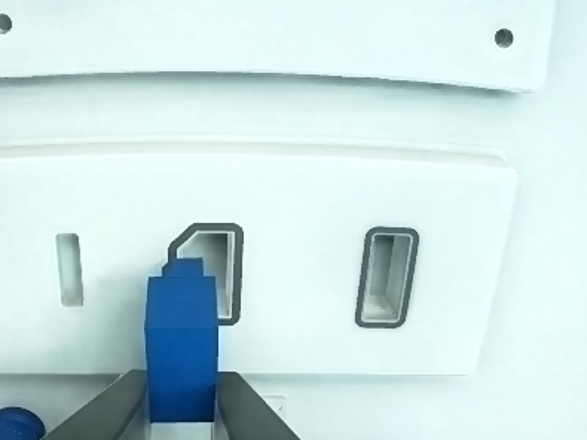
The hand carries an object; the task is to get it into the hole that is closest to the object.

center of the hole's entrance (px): x=205, y=276
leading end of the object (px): x=183, y=293
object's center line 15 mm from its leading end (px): x=182, y=338
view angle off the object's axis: 33.3 degrees
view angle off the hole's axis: 27.5 degrees
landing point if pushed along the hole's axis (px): x=183, y=289
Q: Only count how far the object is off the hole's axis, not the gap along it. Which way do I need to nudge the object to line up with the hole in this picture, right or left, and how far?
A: Right, 4 mm
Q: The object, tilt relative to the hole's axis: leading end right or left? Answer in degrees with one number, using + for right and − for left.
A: 0.0
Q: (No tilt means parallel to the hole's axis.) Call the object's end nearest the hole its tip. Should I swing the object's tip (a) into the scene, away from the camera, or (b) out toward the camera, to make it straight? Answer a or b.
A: a
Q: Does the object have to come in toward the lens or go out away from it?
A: in
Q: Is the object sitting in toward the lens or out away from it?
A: out
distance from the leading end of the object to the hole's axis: 0.5 cm
